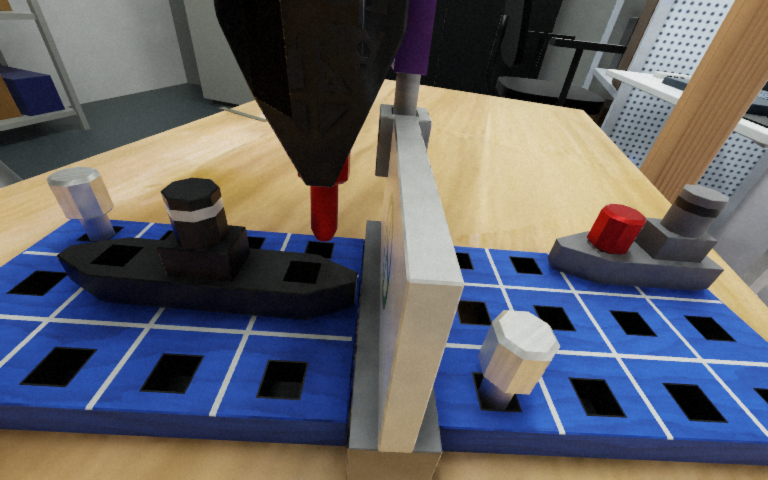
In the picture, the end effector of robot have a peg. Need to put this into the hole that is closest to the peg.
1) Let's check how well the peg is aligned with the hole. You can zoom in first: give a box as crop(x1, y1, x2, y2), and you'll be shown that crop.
crop(240, 160, 410, 330)
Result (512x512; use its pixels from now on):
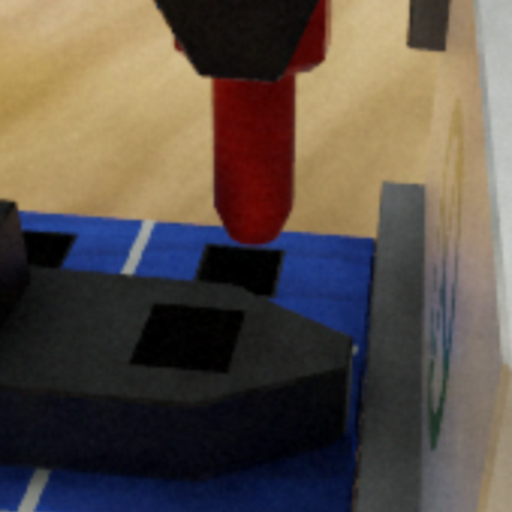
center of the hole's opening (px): (189, 336)
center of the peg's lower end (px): (253, 236)
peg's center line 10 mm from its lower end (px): (254, 121)
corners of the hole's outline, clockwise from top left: (154, 302), (246, 311), (227, 374), (127, 364)
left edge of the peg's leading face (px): (221, 236)
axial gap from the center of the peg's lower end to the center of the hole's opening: 5.6 mm
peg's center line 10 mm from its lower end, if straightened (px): (252, 129)
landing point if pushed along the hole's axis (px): (254, 289)
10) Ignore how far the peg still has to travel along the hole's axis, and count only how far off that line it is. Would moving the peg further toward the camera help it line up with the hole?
Yes
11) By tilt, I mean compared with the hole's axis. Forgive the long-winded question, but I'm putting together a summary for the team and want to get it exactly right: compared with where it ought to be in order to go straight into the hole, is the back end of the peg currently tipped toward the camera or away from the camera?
Away
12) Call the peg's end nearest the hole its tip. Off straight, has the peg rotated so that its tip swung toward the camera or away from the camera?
Toward the camera
